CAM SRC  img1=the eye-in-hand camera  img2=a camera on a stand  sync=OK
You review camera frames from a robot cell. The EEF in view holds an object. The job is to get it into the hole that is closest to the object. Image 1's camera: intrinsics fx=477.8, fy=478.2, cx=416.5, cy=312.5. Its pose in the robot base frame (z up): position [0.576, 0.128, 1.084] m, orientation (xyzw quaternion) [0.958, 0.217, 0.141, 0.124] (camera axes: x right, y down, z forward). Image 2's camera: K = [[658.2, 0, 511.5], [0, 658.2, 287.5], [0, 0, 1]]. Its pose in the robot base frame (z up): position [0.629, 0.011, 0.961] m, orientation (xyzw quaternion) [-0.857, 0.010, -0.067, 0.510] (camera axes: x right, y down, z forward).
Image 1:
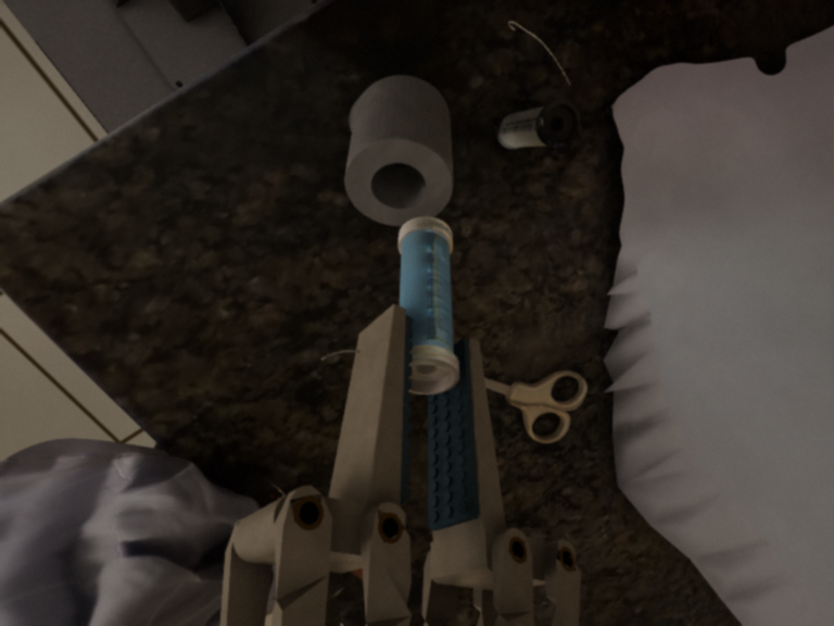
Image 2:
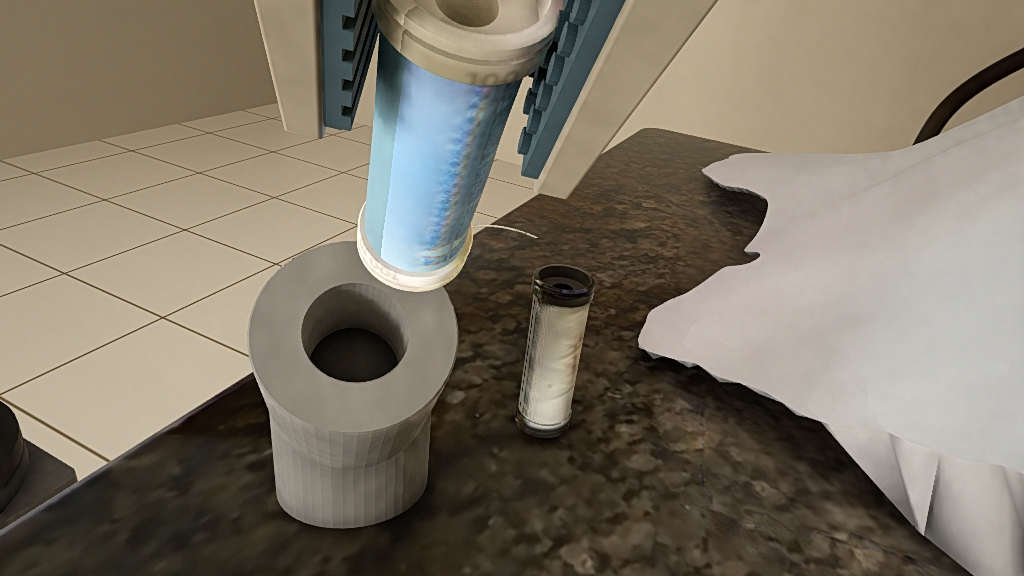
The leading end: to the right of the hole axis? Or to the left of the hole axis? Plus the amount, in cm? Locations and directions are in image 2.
right, 0.8 cm
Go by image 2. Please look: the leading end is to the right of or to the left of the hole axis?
right
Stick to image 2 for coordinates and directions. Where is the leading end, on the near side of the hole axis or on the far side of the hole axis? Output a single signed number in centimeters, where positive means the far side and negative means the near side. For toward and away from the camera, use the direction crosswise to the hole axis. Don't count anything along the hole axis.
0.8
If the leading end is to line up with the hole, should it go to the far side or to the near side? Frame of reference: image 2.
near side
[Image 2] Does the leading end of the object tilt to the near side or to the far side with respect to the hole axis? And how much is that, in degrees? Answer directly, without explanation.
0°
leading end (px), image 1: [425, 236]
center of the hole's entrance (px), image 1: [399, 186]
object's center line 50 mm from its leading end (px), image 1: [426, 349]
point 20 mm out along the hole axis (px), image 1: [397, 219]
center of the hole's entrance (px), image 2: [356, 331]
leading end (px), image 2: [413, 242]
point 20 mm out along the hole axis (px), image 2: [359, 295]
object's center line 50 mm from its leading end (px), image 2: [456, 45]
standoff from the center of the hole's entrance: 3.1 cm
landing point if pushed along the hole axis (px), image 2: [399, 304]
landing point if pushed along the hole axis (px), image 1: [425, 183]
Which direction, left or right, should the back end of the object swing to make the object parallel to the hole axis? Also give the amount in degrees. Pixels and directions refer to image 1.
0°
